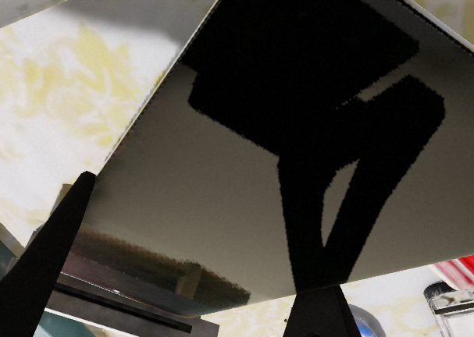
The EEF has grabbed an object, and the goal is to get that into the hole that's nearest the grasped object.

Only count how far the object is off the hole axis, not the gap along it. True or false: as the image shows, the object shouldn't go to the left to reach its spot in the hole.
True

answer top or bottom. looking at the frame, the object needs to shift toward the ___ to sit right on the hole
bottom

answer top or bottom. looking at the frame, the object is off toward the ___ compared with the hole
top

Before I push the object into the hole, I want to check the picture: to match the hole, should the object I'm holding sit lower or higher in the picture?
lower

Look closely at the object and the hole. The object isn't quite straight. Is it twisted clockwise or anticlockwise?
clockwise

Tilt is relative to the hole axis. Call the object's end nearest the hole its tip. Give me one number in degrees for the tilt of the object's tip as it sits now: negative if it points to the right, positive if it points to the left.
+8°

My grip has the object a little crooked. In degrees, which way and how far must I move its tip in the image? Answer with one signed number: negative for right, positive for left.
-8°

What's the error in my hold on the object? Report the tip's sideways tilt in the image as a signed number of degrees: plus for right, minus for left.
-8°

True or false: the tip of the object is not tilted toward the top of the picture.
True

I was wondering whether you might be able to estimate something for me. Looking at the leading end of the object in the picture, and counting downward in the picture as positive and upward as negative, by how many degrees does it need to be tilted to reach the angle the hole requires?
-4°

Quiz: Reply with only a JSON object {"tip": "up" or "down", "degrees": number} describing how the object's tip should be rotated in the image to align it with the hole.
{"tip": "up", "degrees": 4}
